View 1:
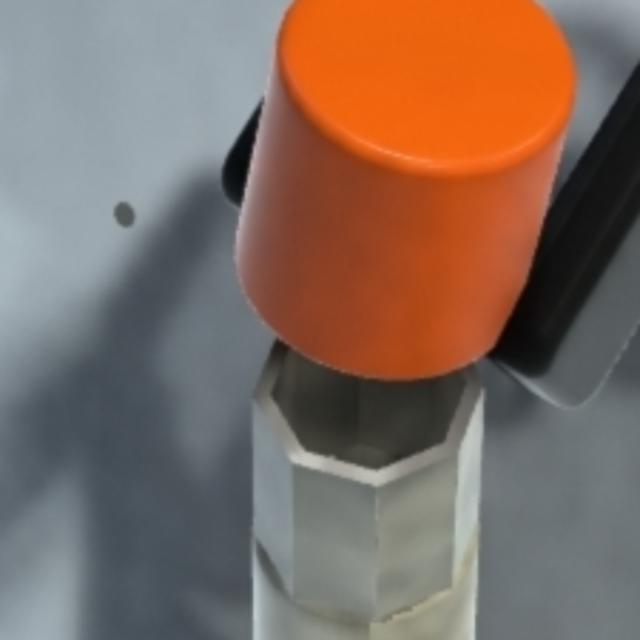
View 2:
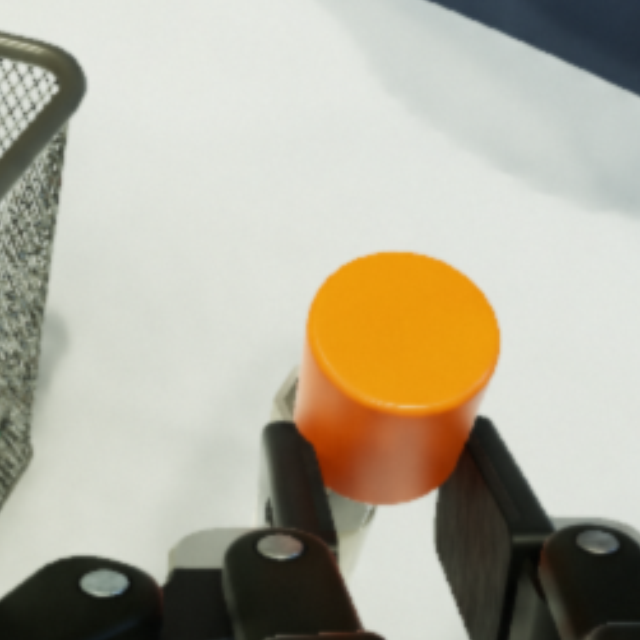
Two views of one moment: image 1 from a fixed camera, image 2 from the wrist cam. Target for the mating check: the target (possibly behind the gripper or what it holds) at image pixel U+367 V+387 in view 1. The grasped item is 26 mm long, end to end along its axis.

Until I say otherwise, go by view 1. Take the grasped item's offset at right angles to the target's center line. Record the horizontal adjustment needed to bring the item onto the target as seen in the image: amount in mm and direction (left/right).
0.6 mm left

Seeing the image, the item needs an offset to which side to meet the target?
The left

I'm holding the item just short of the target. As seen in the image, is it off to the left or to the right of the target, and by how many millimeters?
To the right, 0.6 mm

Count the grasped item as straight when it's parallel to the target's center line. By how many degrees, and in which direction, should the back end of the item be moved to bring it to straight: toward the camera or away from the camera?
7°, toward the camera

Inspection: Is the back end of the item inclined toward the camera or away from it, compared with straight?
The back end is inclined 7° away from the camera.

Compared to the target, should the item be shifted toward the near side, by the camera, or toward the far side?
Toward the near side, 8.9 mm.

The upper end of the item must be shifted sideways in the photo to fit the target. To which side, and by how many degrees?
Left, 8°
